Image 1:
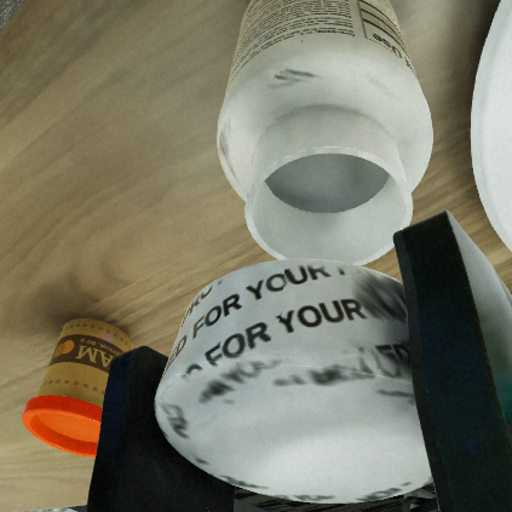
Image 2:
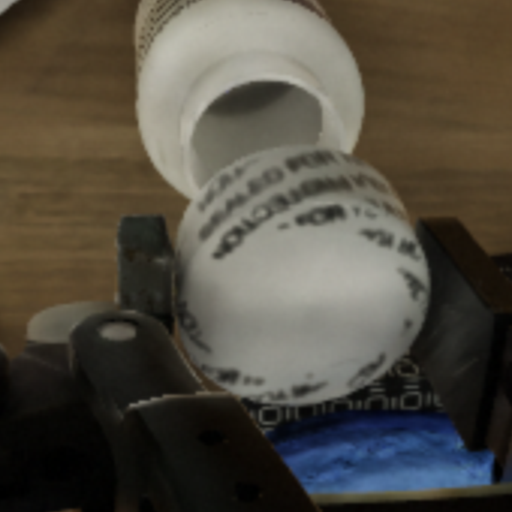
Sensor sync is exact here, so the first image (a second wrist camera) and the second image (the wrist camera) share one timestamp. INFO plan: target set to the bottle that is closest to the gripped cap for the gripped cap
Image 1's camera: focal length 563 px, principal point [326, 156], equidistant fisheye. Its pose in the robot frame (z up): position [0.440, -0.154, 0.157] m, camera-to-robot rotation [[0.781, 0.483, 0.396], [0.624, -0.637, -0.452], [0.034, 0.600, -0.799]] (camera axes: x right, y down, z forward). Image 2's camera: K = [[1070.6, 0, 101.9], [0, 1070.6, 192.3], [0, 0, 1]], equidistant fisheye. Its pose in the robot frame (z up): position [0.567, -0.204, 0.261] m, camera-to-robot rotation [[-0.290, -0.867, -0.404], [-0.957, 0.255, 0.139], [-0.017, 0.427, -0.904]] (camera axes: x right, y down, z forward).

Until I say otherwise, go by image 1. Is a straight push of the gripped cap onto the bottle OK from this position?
No. Tilt the gripped cap's tail end 5.1 degrees to the right and 5.5 degrees away from the viewer, pivoting on its leading end. Move the gripped cap 0.3 cm to the right and 0.2 cm away from the viewer. Then push it straight on.
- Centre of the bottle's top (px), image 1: [329, 215]
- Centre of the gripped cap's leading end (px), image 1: [319, 348]
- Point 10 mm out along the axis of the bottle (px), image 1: [331, 255]
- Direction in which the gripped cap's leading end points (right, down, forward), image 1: [0.06, -0.52, 0.85]
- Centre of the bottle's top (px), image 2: [264, 152]
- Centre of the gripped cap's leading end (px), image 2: [292, 244]
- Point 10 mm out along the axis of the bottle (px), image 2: [271, 175]
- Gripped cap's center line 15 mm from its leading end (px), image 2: [307, 303]
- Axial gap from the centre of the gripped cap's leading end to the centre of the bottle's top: 3.0 cm
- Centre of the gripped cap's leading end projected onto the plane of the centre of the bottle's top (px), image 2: [269, 167]
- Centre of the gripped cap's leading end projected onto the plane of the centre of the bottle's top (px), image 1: [315, 208]
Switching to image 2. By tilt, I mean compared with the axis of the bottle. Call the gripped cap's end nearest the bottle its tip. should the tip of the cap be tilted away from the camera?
yes
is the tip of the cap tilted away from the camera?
no
